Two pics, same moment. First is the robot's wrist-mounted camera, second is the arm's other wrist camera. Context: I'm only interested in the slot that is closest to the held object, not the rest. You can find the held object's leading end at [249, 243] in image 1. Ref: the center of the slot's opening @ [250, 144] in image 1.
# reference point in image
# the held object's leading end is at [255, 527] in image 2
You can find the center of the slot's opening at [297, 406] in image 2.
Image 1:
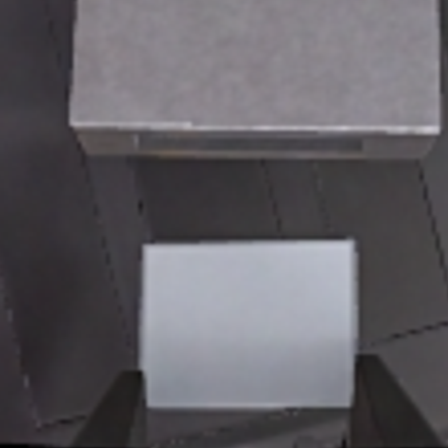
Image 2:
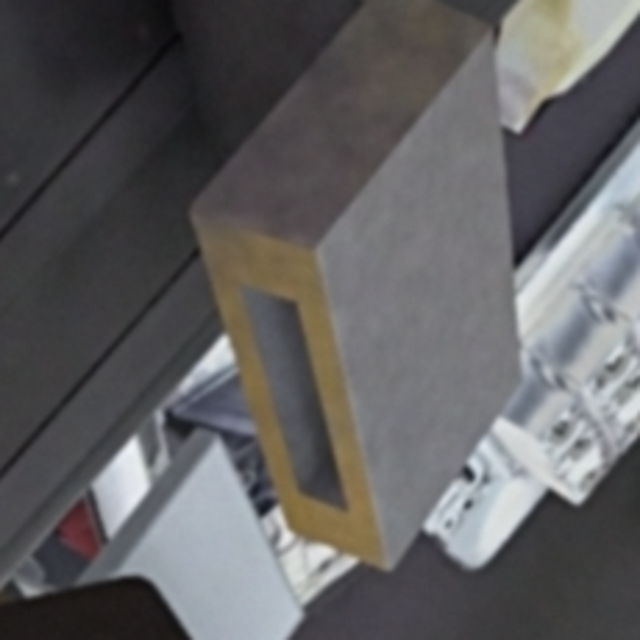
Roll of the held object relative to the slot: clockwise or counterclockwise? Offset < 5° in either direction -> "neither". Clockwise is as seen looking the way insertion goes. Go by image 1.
Counterclockwise

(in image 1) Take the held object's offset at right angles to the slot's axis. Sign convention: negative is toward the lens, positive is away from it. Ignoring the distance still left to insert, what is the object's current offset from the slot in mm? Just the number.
-4.5

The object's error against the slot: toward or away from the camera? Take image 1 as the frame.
Toward

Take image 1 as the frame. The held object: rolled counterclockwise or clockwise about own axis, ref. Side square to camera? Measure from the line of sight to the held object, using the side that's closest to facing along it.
Counterclockwise

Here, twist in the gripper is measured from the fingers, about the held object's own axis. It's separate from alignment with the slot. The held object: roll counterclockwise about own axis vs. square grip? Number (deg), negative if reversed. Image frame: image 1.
8
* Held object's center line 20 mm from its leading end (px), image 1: [248, 401]
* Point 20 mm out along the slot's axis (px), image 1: [248, 289]
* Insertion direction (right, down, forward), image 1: [0.01, -0.97, 0.26]
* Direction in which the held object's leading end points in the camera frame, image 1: [0.00, -0.96, 0.26]
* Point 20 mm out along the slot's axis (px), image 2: [187, 551]
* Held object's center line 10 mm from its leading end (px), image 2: [197, 605]
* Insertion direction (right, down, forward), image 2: [0.55, -0.76, 0.36]
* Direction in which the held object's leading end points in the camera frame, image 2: [0.55, -0.76, 0.35]
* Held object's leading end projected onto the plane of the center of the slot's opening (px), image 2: [335, 420]
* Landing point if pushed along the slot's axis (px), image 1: [250, 135]

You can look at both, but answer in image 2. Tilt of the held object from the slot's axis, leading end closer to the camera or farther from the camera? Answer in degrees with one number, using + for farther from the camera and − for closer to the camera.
0
